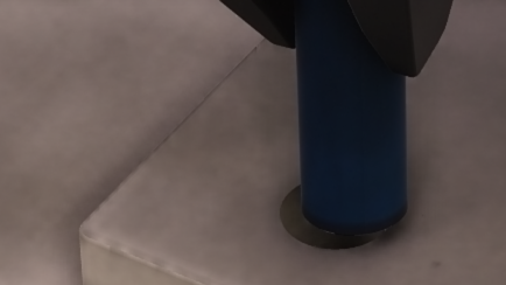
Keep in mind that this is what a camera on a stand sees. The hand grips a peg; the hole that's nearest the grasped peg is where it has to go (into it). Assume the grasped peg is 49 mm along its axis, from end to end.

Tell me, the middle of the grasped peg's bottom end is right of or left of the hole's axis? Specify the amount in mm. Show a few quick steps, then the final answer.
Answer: Leading end at (354, 208), hole at (336, 211)
Gap along the axis ≈ 2.1 mm
Pushed straight in, it lands at (354, 219)
Its miss has a component of 18.4 px right
Scale that way ≈ 6.65 px/mm
Offset = 18.4 / 6.65 = 2.8 mm
Answer: right, 2.8 mm

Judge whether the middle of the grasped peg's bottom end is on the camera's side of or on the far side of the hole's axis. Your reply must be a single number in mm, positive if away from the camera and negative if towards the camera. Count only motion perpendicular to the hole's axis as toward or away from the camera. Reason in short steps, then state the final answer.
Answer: Leading end at (354, 208), hole at (336, 211)
Gap along the axis ≈ 2.1 mm
Pushed straight in, it lands at (354, 219)
Its miss has a component of 7.6 px towards the camera
Scale that way ≈ 4.34 px/mm
Offset = 7.6 / 4.34 = 1.8 mm
Answer: -1.8

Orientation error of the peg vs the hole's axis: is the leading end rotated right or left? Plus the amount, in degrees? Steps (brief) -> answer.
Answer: Leading end at (354, 208)
30 mm back along its center line: (350, 35)
If it were straight, that would be at (353, 51)
The difference has a component of 3.1 px left
At about 6.89 px/mm, that's 3.1 / 6.89 = 0.4 mm
Its top leans asin(0.4 / 30) = 1° that way, so its leading end points right
Answer: right, 1°

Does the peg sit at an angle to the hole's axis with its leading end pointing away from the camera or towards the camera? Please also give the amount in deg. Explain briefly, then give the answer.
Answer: If it were straight, the peg would be seen about 49° from end-on
It's seen about 57° from end-on
Its top leans 57 - 49 = 8° away from the camera, so its leading end points towards the camera
Answer: towards, 8°

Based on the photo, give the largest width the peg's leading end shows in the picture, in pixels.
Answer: 107 px

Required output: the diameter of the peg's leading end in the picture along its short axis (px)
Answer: 57 px

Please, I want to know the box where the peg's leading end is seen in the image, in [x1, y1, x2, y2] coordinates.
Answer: [301, 180, 407, 237]

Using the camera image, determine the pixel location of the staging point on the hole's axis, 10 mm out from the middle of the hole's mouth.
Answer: (335, 160)

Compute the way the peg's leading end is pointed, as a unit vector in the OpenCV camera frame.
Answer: [0.07, 0.82, 0.56]
